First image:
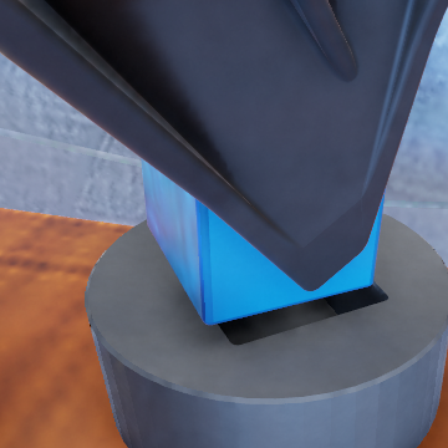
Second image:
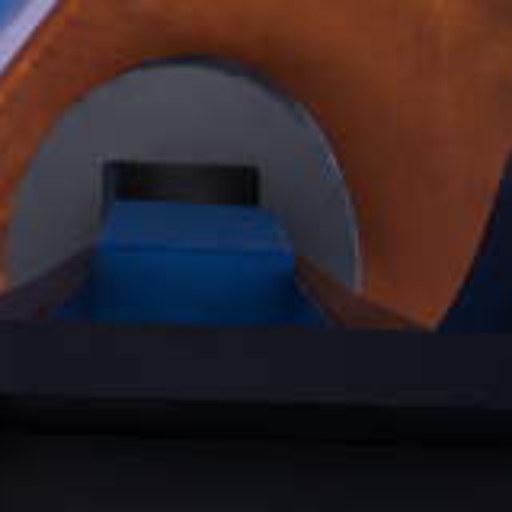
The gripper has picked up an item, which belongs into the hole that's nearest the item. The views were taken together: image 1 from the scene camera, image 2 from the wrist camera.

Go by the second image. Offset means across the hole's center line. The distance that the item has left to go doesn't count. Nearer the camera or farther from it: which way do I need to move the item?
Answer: Nearer the camera.
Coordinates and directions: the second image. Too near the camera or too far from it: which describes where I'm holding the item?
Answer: Too far from it.
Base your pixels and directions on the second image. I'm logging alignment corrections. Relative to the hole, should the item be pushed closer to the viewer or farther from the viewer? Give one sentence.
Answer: It should be pushed closer to the viewer.
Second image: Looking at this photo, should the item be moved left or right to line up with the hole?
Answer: It should be moved left.
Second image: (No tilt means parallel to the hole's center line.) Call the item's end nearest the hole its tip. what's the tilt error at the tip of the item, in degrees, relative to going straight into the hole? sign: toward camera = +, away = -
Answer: -2°
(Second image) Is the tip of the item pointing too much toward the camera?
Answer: No
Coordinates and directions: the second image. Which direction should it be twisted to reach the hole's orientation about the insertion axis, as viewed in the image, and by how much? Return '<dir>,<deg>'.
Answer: counterclockwise,2
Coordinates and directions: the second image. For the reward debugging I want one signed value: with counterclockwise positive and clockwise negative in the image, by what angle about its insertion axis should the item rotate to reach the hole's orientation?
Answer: 2°
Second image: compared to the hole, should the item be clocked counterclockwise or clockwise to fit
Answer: counterclockwise
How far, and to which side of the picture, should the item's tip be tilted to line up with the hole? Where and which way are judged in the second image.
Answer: 4° to the right
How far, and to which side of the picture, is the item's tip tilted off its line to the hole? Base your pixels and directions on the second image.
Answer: 4° to the left
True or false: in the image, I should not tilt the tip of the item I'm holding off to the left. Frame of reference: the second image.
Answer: True
